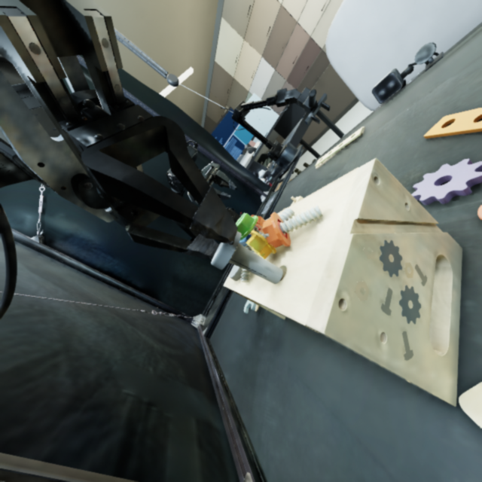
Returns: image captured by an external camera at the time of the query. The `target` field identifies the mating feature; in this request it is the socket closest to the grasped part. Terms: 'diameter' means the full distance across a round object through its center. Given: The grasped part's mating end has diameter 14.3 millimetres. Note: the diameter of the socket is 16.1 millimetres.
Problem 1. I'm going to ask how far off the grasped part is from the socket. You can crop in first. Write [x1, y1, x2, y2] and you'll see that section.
[190, 230, 290, 330]
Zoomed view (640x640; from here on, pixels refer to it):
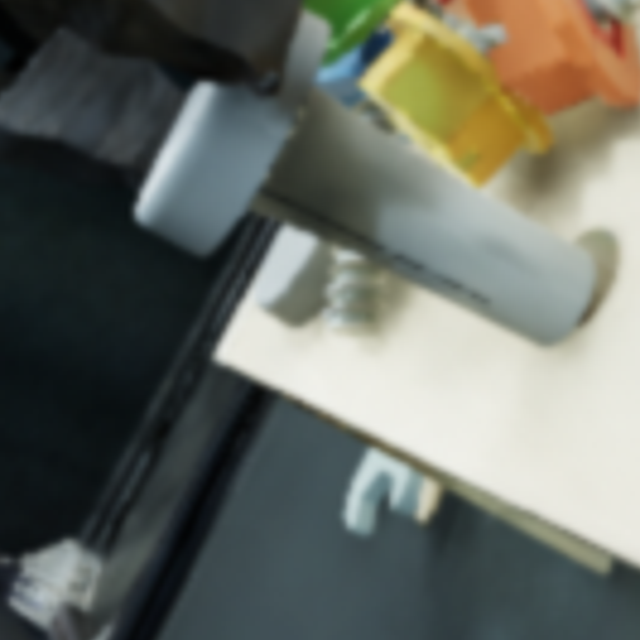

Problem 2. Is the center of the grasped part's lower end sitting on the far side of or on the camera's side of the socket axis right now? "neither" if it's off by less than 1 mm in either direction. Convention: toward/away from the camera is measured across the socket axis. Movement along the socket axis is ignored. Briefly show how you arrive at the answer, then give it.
Leading end at (563, 299), socket at (576, 280)
Gap along the axis ≈ 1.7 mm
Pushed straight in, it lands at (573, 305)
Its miss has a component of 10.5 px towards the camera
Scale that way ≈ 3.97 px/mm
Offset = 10.5 / 3.97 = 2.6 mm
=> camera's side

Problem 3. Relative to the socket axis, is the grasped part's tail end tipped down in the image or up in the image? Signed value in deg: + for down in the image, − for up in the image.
3
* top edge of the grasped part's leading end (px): (588, 252)
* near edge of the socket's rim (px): (605, 297)
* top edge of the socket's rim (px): (607, 228)
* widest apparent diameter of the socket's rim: 119 px
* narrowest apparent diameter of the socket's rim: 62 px
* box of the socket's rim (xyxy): [537, 227, 619, 335]
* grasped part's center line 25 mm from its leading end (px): (402, 212)
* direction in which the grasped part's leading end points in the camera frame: [0.86, 0.48, 0.17]
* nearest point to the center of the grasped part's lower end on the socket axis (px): (567, 273)
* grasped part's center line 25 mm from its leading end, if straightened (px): (411, 204)
